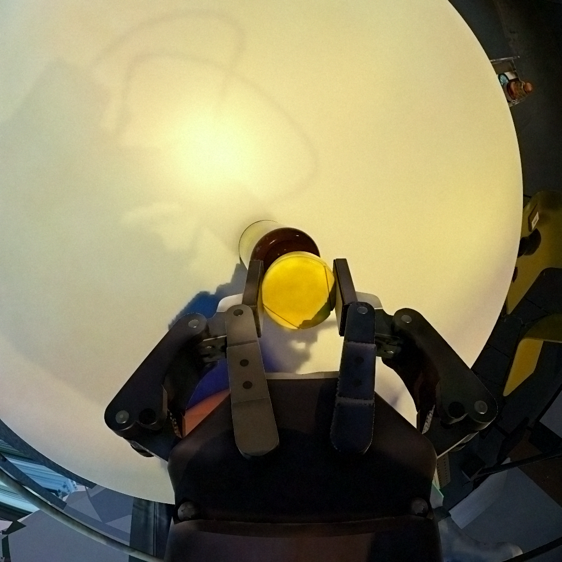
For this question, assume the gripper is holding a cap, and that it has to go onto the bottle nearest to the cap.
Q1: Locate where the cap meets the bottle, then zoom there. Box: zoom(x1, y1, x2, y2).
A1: zoom(240, 220, 350, 330)
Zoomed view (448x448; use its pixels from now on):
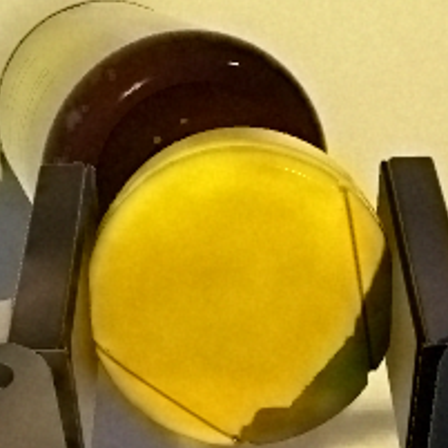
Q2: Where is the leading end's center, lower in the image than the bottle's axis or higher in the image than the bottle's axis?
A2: Lower
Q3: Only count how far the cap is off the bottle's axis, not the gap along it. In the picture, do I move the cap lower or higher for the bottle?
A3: Move it higher in the picture.
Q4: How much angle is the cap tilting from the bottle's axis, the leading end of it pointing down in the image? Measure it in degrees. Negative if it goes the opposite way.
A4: -0.2
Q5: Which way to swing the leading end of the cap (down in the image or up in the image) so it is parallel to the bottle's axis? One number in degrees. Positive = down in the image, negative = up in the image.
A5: +0.2
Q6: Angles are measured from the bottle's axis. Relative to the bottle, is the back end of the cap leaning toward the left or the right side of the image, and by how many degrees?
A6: Toward the left side, 17.4 degrees
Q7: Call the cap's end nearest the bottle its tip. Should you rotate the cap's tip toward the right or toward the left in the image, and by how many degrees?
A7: Toward the left, 17.4°
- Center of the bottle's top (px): (234, 217)
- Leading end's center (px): (241, 269)
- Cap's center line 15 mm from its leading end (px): (241, 305)
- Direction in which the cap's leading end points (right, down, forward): [0.06, -0.28, 0.96]
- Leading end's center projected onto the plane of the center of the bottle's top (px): (219, 248)
